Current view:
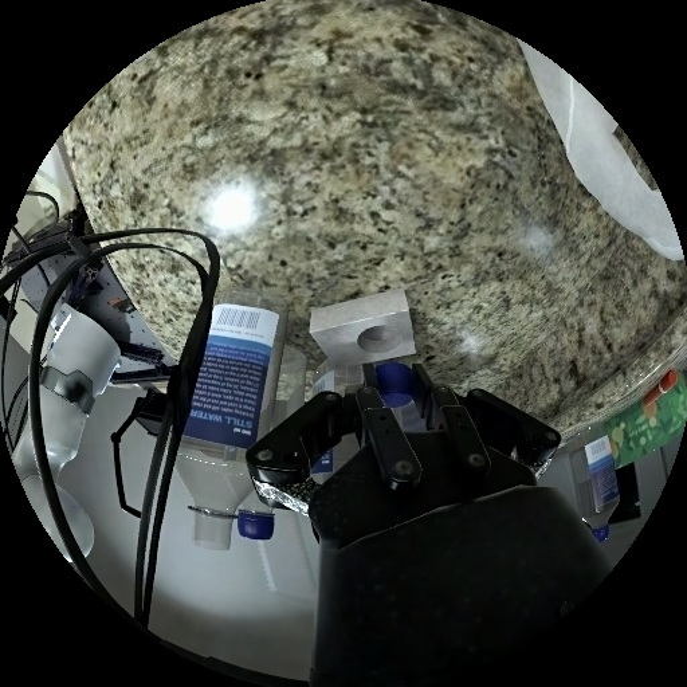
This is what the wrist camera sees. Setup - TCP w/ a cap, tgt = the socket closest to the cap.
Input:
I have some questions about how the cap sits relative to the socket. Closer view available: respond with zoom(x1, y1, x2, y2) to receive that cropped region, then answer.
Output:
zoom(290, 290, 440, 440)
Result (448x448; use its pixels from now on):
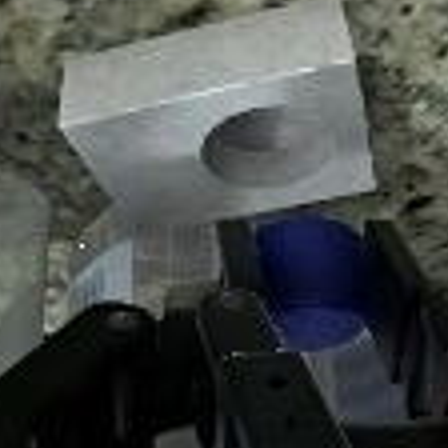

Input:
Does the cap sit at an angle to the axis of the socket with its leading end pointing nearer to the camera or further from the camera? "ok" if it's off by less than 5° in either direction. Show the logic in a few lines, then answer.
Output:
If it were straight, the cap would be seen about 61° from end-on
It's seen about 60° from end-on
Its back end leans 61 - 60 = 1° nearer to the camera, so its leading end points further from the camera
=> ok

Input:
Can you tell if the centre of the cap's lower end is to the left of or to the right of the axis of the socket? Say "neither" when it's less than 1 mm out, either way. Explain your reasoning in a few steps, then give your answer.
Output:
Leading end at (300, 247), socket at (268, 150)
Gap along the axis ≈ 32.8 mm
Pushed straight in, it lands at (286, 139)
Its miss has a component of 19.1 px to the right
Scale that way ≈ 3.75 px/mm
Offset = 19.1 / 3.75 = 5.1 mm
=> Right

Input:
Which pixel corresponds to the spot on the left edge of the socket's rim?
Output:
(201, 158)

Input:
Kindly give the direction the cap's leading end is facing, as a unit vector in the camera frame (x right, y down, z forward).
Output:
[0.03, -0.80, 0.61]

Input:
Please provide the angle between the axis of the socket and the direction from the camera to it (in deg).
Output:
53

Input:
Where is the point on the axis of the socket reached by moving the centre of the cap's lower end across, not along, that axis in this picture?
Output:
(280, 257)
